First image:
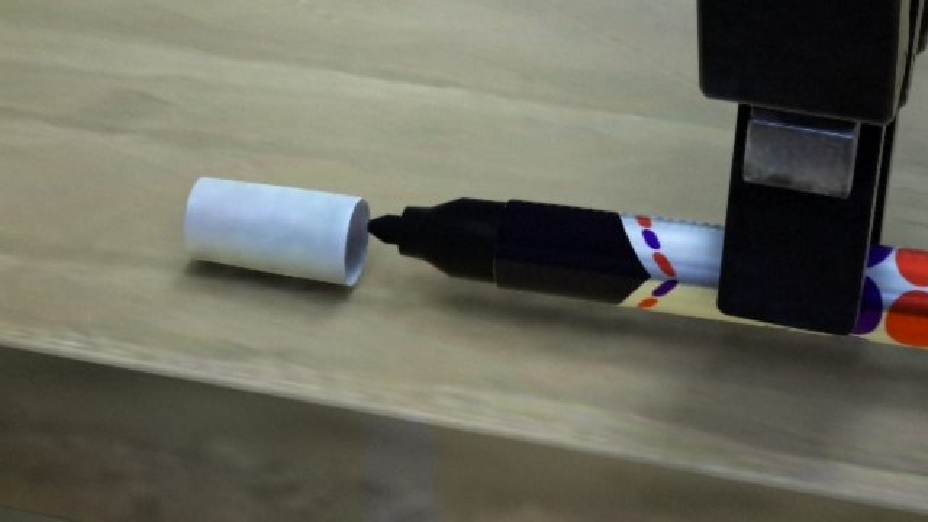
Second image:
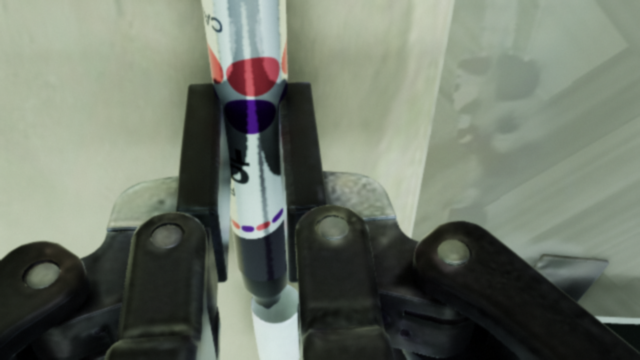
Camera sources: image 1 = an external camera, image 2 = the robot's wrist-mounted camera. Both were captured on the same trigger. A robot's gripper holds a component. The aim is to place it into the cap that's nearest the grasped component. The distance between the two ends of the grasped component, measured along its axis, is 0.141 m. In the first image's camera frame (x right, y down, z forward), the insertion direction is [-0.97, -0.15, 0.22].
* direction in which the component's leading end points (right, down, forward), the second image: [-0.01, 0.68, 0.73]
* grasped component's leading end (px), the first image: x=367, y=225
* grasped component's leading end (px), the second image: x=268, y=307

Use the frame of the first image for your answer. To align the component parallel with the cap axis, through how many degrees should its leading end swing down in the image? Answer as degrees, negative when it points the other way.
-1

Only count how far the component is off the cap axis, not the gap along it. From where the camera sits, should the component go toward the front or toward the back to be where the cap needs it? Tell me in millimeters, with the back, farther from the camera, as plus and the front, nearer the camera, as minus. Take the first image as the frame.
-1 mm
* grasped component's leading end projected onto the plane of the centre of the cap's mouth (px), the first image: x=361, y=225

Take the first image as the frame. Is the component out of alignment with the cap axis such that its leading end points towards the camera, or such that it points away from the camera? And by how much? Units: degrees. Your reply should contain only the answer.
away, 1°
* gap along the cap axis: 1 mm
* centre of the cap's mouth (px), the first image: x=357, y=241
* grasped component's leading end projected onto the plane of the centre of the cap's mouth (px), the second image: x=268, y=308
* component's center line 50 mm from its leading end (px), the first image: x=669, y=265
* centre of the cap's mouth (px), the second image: x=275, y=302
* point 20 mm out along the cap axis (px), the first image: x=476, y=259
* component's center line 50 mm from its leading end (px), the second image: x=259, y=190
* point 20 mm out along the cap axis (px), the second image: x=272, y=259
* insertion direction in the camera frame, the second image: [0.00, 0.70, 0.72]
